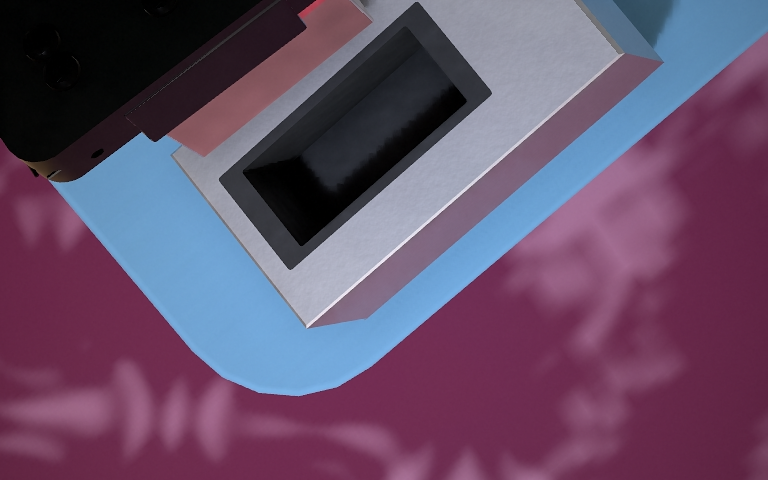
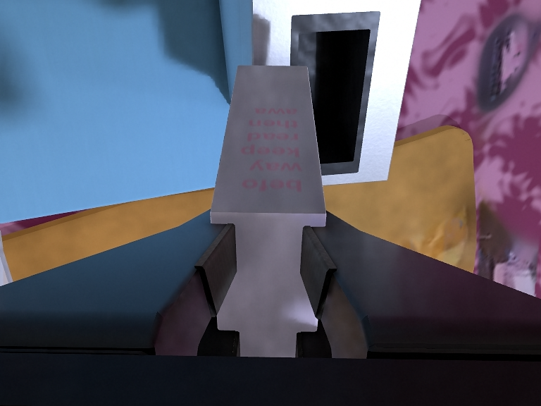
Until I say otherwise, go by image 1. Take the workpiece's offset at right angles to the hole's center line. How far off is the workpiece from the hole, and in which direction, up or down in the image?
15.4 mm up
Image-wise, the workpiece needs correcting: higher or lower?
Lower
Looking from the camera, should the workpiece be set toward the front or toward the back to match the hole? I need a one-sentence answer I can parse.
It should be set toward the front.
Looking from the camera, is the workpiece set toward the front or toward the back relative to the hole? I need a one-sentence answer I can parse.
It is set toward the back.
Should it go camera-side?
Yes.
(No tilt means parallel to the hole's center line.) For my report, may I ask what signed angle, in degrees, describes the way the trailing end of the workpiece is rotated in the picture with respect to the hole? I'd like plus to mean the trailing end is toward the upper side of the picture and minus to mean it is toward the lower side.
+11°
